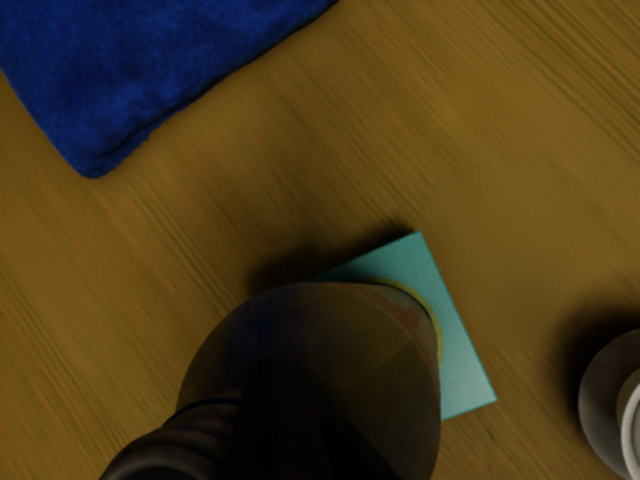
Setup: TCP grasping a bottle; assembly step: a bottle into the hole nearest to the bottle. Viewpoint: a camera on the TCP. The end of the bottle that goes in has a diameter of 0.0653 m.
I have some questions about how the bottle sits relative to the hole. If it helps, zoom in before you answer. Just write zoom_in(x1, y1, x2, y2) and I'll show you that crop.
zoom_in(260, 140, 550, 430)
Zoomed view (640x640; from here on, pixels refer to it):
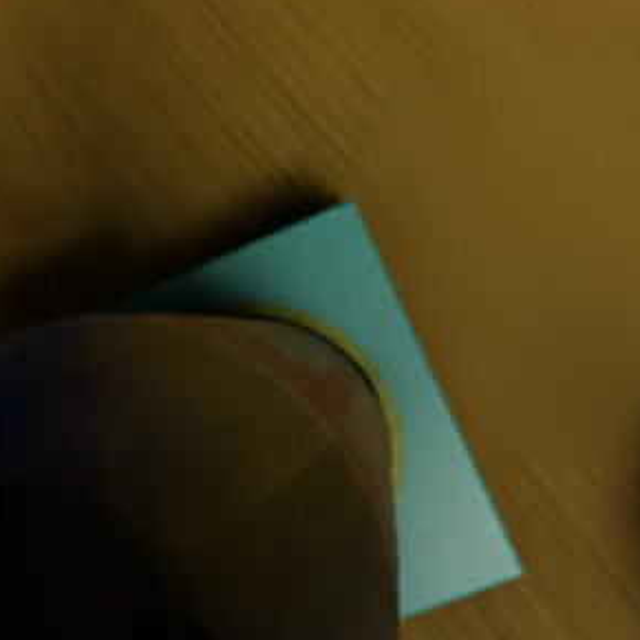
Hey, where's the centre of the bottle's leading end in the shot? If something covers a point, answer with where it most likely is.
(255, 450)
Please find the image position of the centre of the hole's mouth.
(253, 449)
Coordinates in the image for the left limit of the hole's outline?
(121, 444)
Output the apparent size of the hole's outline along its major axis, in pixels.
276 px
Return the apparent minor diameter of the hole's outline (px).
263 px
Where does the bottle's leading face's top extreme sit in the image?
(257, 319)
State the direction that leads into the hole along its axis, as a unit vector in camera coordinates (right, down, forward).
[0.17, 0.01, 0.98]
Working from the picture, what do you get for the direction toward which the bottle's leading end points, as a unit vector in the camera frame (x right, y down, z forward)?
[0.26, 0.10, 0.96]
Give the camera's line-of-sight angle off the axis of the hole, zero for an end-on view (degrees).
13°
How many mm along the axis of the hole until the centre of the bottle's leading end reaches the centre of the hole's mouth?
Can't tell exactly when looking along the axis: probably 0 to 17 mm. A side view would help.
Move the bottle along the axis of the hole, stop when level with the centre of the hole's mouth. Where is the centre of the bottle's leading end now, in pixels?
(256, 445)
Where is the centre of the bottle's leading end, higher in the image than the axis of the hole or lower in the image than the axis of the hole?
higher
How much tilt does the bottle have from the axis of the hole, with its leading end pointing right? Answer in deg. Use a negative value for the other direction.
5
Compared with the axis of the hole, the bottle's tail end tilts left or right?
left
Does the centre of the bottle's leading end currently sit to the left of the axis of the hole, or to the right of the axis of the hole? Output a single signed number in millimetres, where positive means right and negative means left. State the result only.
0.9
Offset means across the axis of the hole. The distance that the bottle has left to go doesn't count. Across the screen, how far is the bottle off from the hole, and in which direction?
0.9 mm to the right
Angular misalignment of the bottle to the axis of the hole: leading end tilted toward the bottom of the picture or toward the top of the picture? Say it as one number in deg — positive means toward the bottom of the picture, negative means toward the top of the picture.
5
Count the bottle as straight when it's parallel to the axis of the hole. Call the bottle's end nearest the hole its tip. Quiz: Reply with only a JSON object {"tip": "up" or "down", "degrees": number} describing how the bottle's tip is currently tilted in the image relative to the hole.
{"tip": "down", "degrees": 5}
